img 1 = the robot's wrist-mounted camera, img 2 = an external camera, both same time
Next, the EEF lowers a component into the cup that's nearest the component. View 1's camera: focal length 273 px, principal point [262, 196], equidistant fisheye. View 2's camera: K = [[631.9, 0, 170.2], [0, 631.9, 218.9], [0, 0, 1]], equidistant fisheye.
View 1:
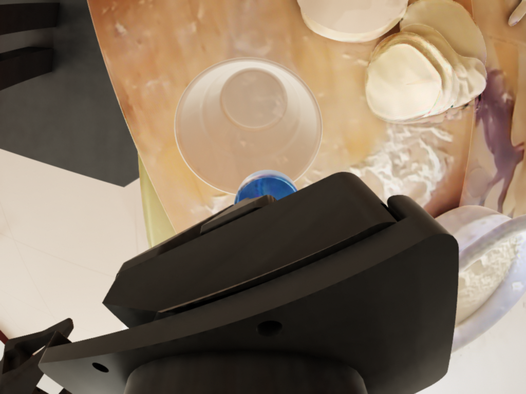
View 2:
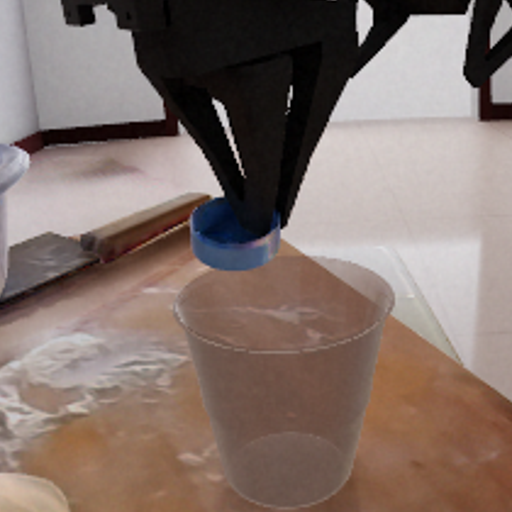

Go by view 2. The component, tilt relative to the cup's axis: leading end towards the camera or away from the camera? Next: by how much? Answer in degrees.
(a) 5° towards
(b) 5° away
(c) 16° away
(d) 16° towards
c

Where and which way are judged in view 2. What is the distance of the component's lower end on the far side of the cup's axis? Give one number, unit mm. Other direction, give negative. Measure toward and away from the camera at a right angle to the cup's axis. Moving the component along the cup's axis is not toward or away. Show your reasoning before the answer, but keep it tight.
View 2: leading end at [235, 245], cup at [283, 295]
View 1: leading end at [267, 200], cup at [247, 133]
Let g be the gap along the axis, d the offset away from view 2's camera, and s the offset to the right in view 2
s ≈ -15.7 mm
In view 2 it looks 19.7 mm out along the axis: 0.91 g + 0.42 d + 0.02 s = 19.7
In view 1 it looks 32.5 mm out along the axis: 0.35 g + 0.94 d + 0.04 s = 32.5
Solving: g = 6.9 mm, d = 32.7 mm
Answer: 32.7

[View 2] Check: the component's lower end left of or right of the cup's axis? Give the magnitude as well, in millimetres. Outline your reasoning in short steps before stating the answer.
Leading end at [235, 245], cup at [283, 295]
Gap along the axis ≈ 6.8 mm
Pushed straight in, it lands at [237, 262]
Its miss has a component of 43.9 px left
Scale that way ≈ 2.8 px/mm
Offset = 43.9 / 2.8 = 15.7 mm
Answer: Left, 15.7 mm

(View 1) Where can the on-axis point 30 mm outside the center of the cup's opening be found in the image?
[242, 159]

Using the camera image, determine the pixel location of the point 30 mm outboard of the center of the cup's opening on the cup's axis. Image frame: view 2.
[278, 209]

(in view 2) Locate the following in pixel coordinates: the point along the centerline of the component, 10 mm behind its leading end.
[235, 223]

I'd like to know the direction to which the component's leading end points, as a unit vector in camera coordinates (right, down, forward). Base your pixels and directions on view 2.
[0.09, 0.84, 0.54]

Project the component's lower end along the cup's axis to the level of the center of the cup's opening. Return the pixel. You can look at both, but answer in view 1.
[267, 193]

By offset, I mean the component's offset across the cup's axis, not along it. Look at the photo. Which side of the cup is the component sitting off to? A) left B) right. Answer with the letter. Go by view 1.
B

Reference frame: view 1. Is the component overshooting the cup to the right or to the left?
right
